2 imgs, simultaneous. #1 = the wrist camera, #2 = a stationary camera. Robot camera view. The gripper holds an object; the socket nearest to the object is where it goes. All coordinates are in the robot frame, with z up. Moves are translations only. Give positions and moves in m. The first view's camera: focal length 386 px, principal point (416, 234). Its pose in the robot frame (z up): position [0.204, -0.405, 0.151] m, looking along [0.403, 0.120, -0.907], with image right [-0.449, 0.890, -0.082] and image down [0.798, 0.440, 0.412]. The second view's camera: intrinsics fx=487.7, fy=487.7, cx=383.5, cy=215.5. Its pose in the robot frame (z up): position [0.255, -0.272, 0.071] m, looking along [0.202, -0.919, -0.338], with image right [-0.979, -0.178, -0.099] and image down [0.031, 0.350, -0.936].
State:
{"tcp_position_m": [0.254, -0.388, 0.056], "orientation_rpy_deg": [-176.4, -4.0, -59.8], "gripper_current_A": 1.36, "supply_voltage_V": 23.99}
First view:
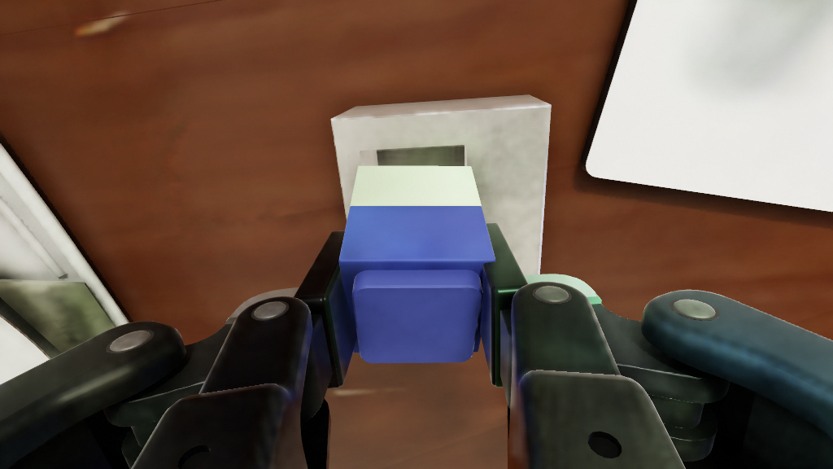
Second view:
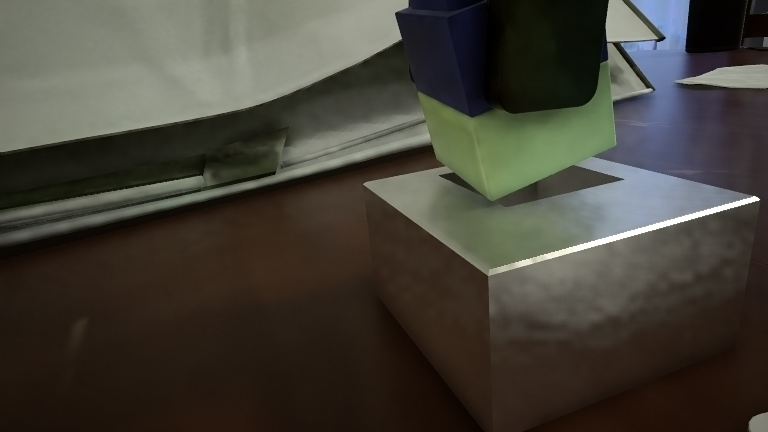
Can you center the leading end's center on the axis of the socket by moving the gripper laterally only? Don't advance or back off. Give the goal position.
[0.252, -0.389, 0.056]
